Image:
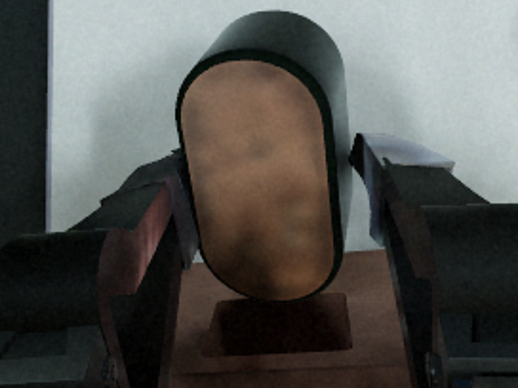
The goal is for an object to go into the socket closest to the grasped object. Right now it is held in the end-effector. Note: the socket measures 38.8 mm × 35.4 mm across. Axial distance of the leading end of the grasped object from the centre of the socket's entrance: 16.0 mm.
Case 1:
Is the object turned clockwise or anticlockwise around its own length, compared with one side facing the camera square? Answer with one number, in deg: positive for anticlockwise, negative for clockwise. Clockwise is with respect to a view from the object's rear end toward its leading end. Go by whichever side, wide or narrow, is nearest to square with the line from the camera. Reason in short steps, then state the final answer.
Across its leading end, its midline runs from (257, 264) to (313, 267)
Square to the camera, that would run from (256, 268) to (313, 262)
So it's rolled about 14° clockwise
=> -14
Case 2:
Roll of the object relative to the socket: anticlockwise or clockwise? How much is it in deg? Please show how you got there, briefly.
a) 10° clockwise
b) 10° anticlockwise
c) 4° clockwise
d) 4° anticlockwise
Across its leading end, its midline runs from (257, 264) to (313, 267)
Matched to the socket, that would run from (256, 267) to (313, 264)
So it's rolled about 10° clockwise
=> a
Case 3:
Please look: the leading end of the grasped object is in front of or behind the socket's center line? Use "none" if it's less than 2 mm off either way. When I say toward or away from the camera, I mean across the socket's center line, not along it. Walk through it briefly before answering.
Leading end at (285, 265), socket at (278, 322)
Gap along the axis ≈ 16.0 mm
Pushed straight in, it lands at (291, 321)
Its miss has a component of 0.1 px toward the viewer
Scale that way ≈ 1.6 px/mm
Offset = 0.1 / 1.6 = 0.1 mm
=> none
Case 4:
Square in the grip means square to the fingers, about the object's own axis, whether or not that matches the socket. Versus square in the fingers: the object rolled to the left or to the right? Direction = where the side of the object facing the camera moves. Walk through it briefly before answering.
Across its leading end, its midline runs from (257, 264) to (313, 267)
Square in the fingers, that would run from (256, 267) to (313, 264)
So it's rolled about 10° to the left
=> Left
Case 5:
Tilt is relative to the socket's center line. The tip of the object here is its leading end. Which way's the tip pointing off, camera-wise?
Away from the camera.
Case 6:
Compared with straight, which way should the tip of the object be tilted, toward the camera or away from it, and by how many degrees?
Toward the camera, 16°
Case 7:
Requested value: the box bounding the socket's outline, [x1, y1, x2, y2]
[199, 292, 353, 357]
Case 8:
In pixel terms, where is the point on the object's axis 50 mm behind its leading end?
(264, 99)
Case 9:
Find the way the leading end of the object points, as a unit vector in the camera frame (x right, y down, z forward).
[0.14, 0.93, 0.35]
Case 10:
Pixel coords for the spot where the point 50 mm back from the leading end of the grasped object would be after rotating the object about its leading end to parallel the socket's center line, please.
(263, 86)
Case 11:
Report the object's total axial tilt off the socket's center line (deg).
16°
